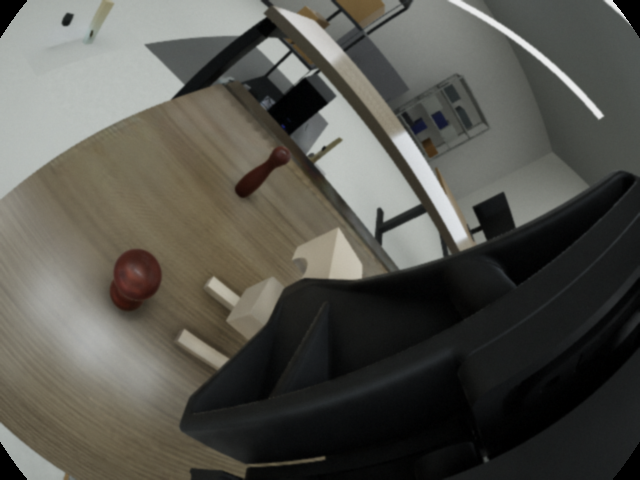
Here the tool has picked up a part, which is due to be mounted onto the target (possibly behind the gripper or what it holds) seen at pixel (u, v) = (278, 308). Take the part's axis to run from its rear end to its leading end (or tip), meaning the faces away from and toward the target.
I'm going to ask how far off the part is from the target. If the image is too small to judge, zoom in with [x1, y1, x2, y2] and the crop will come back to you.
[190, 190, 380, 380]
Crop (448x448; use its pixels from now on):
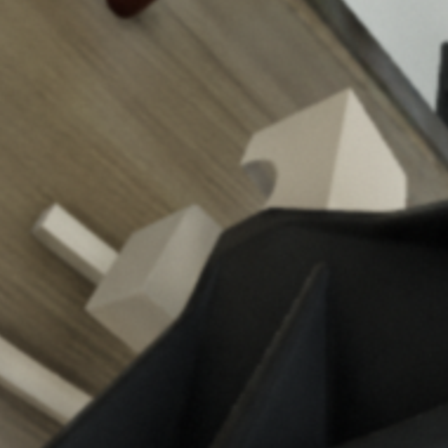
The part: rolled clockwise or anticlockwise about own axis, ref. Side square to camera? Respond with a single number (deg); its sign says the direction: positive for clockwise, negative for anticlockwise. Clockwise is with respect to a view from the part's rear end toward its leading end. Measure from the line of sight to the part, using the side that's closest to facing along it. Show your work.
Across its leading end, its midline runs from (220, 209) to (293, 296)
Square to the camera, that would run from (236, 195) to (281, 314)
So it's rolled about 34° anticlockwise
So: -34
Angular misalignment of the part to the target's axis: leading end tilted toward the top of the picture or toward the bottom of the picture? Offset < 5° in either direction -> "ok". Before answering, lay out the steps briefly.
Leading end at (258, 255)
10 mm back along its center line: (295, 241)
If it were straight, that would be at (290, 243)
The difference has a component of 0.6 px toward the top of the picture
At about 4.63 px/mm, that's 0.6 / 4.63 = 0.1 mm
Its rear end leans asin(0.1 / 10) = 1° that way, so its leading end points toward the bottom of the picture
So: ok
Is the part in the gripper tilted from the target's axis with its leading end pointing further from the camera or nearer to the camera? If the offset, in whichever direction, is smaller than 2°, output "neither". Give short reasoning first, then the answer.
If it were straight, the part would be seen about 46° from end-on
It's seen about 59° from end-on
Its rear end leans 59 - 46 = 13° further from the camera, so its leading end points nearer to the camera
So: nearer
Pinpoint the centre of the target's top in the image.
(209, 278)
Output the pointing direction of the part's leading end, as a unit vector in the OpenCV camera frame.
[-0.84, 0.40, 0.37]
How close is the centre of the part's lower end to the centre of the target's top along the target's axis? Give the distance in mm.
21.0 mm
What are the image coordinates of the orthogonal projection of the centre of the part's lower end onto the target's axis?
(267, 258)
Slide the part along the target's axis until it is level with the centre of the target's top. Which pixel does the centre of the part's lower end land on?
(200, 275)
